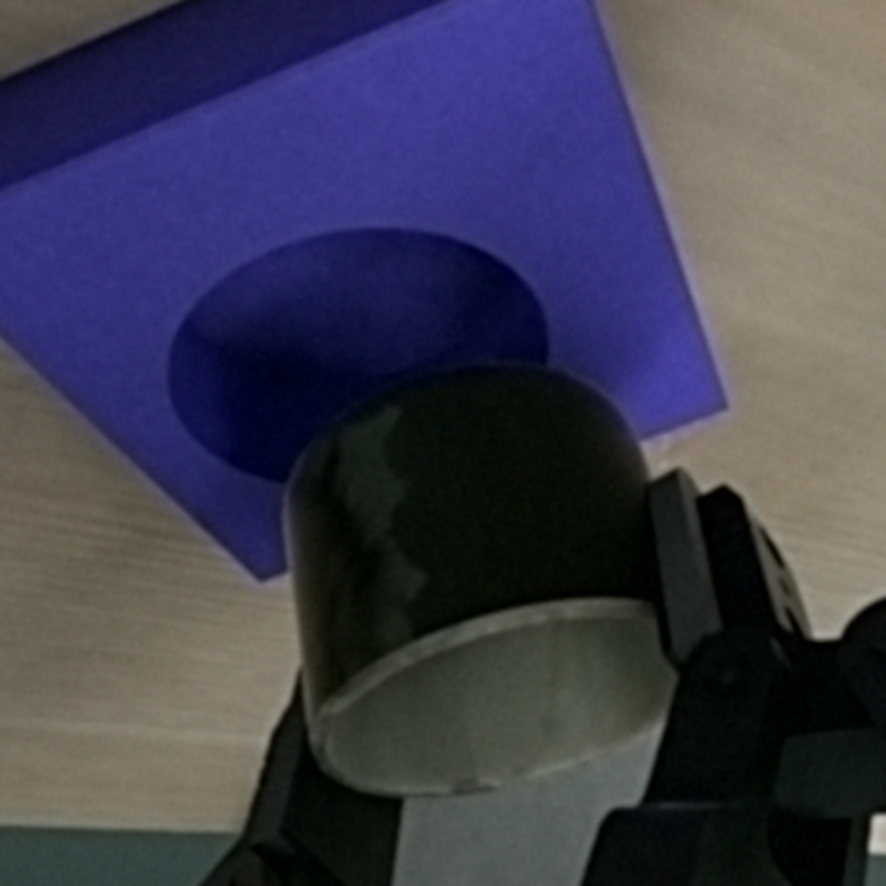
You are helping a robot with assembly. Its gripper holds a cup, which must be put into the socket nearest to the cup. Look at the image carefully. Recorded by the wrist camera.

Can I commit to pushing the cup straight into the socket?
Not yet. Swing the cup's tail end 3.2° closer to the camera, pivoting on its leading end. Shift the cup 12.6 mm left and 13.6 mm closer to the camera. Then guide it straight in.
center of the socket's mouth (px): [363, 372]
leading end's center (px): [456, 457]
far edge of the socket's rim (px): [387, 485]
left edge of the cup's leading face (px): [299, 489]
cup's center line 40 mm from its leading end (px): [510, 687]
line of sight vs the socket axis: 47.6°
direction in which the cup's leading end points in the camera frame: [-0.21, -0.71, 0.67]
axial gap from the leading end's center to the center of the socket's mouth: 9.7 mm
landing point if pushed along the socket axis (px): [448, 412]
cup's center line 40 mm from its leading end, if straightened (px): [502, 682]
